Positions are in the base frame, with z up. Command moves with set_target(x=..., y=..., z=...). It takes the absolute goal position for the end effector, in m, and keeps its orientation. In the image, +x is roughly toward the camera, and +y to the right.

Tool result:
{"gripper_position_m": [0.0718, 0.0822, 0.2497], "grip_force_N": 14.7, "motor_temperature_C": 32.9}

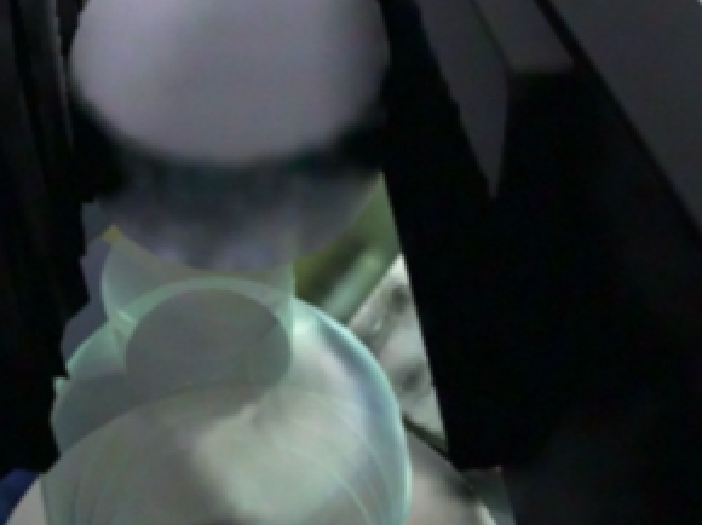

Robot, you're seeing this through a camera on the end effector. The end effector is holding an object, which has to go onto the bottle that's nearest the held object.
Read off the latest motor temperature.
32.9 C
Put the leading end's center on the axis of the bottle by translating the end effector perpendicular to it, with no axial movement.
set_target(x=0.0656, y=0.0763, z=0.2497)
